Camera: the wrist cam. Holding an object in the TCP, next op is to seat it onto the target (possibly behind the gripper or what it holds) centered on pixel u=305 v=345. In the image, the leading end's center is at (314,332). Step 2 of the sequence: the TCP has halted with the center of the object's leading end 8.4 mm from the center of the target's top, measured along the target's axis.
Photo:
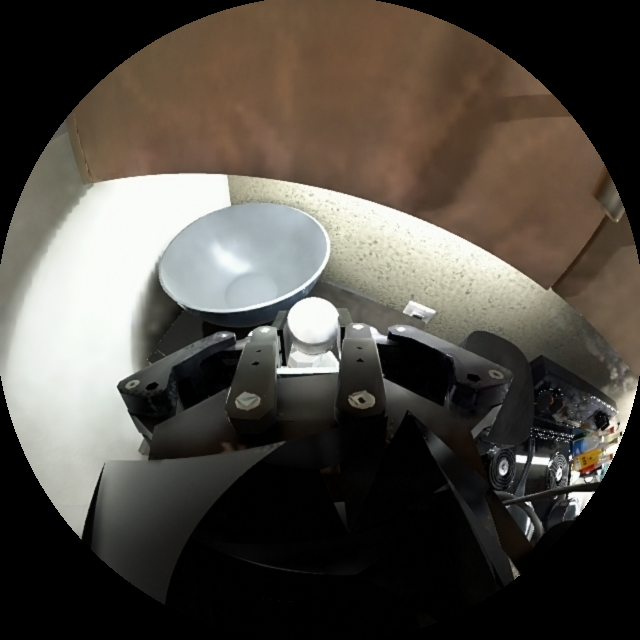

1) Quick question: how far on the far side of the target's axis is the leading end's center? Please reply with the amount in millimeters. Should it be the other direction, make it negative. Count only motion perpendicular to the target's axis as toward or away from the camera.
5.5
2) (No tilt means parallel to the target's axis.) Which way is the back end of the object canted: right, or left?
It's canted left.
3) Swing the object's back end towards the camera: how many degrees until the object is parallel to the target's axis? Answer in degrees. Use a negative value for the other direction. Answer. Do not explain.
-14
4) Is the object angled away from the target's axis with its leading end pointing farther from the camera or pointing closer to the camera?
farther
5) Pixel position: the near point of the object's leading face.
(311,356)
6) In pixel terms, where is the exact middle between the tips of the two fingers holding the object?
(314,323)
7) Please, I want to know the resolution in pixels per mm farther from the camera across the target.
1.3
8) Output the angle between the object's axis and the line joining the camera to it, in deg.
18 degrees
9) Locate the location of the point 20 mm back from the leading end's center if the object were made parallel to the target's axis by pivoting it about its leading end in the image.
(316,315)
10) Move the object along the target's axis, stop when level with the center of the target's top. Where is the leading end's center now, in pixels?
(313,339)
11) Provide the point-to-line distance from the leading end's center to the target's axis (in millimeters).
7.3 mm
